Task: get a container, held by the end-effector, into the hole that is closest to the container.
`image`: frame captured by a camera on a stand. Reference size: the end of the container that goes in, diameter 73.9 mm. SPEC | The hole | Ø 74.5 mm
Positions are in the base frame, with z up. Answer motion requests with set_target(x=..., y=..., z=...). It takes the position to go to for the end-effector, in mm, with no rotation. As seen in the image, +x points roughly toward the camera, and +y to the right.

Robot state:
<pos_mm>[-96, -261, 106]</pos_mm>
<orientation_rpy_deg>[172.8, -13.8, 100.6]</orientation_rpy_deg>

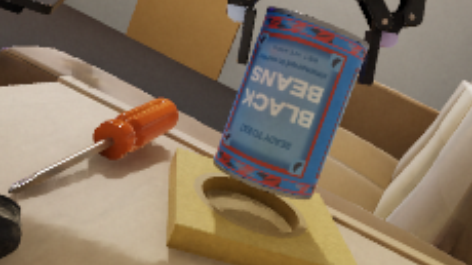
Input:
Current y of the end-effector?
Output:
-261
